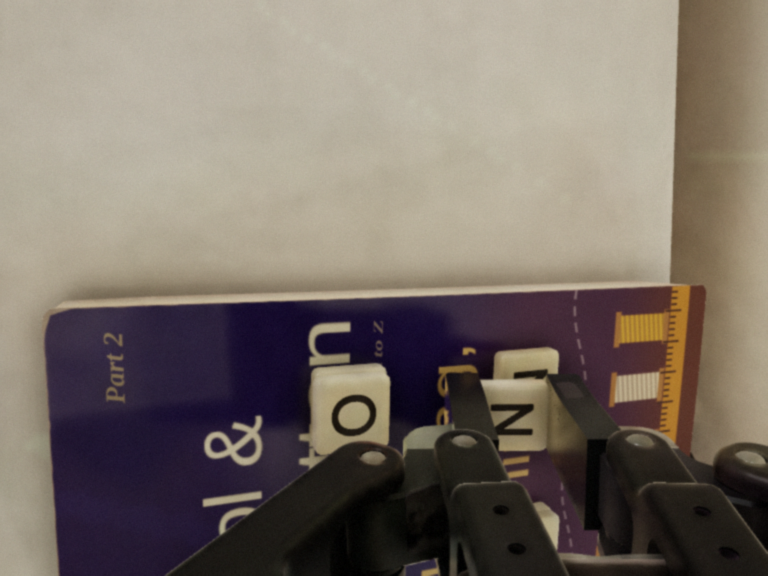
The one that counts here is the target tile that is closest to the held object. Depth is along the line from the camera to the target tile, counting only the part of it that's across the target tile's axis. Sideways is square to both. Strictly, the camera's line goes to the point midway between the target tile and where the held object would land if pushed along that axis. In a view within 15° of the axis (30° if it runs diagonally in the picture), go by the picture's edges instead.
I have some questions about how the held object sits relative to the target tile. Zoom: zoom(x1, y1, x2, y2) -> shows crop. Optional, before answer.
zoom(370, 280, 600, 510)
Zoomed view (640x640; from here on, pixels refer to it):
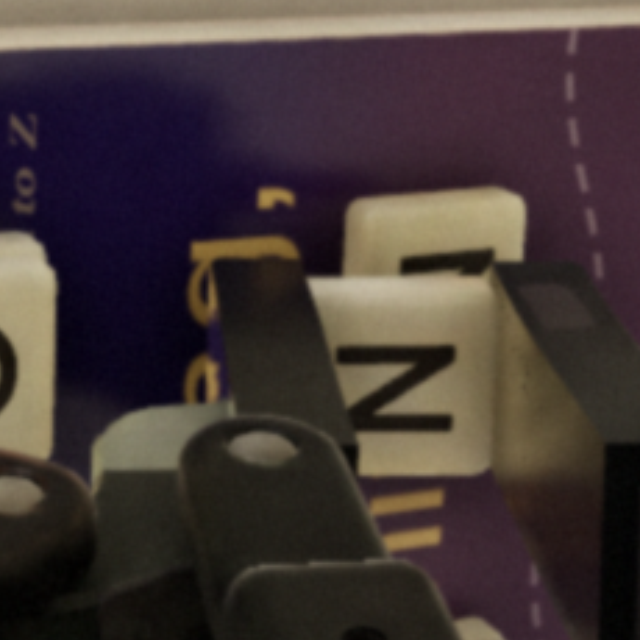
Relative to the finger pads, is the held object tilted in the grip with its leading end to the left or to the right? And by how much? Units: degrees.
0°
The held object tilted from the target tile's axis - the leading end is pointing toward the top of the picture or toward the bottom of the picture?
Up
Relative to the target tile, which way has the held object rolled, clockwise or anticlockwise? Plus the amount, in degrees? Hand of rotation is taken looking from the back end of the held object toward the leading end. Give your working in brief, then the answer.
Across its leading end, its midline runs from [287, 368] to [487, 366]
Matched to the target tile, that would run from [287, 362] to [486, 371]
So it's rolled about 3° anticlockwise
Answer: Anticlockwise, 3°
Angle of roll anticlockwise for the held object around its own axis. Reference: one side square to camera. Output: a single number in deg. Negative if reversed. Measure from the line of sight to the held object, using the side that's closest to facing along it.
-19
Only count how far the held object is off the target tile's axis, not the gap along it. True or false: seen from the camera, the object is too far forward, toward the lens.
True
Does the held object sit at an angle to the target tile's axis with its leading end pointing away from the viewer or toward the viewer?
Away
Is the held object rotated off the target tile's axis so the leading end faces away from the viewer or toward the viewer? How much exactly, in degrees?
Away, 16°
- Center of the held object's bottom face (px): [387, 367]
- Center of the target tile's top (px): [445, 293]
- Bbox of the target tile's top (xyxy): [357, 194, 531, 395]
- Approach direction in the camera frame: [-0.34, -0.15, 0.93]
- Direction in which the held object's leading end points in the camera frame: [0.03, -0.26, 0.97]
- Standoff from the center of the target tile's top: 6.2 mm
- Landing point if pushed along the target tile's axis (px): [354, 346]
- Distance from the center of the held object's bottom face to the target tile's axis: 11.3 mm
